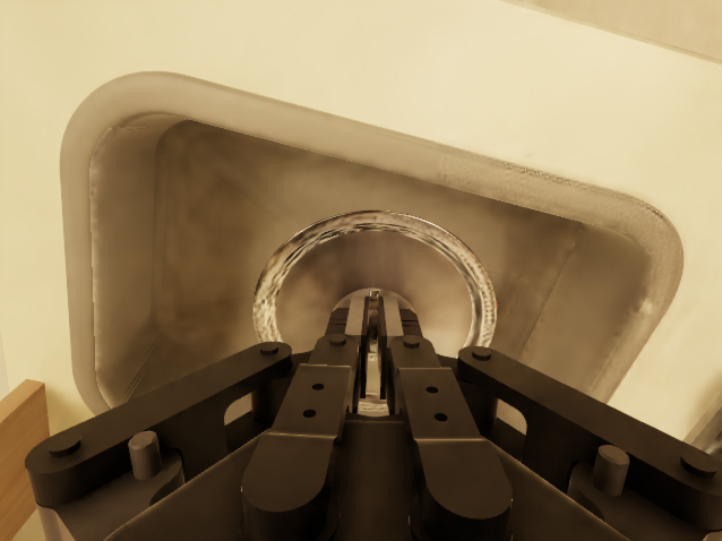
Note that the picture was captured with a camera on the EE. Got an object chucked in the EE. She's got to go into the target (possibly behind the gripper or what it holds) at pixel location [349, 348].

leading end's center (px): [373, 320]
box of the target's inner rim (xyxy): [80, 83, 689, 514]
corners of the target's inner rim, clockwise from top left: [80, 83], [689, 244], [517, 514], [92, 426]
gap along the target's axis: 5 mm
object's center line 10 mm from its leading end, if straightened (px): [373, 333]
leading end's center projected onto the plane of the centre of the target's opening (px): [373, 314]
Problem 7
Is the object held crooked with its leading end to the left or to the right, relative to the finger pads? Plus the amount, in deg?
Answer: 0.1 deg right
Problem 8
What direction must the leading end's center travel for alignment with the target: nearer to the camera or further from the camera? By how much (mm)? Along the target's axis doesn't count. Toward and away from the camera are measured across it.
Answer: 18 mm further
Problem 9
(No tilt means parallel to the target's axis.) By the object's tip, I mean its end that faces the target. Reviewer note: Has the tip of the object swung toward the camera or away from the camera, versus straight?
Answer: The tip has swung 3.8° toward the camera.
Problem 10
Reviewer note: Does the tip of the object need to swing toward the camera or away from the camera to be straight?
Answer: The tip needs to swing 3.8° away from the camera.
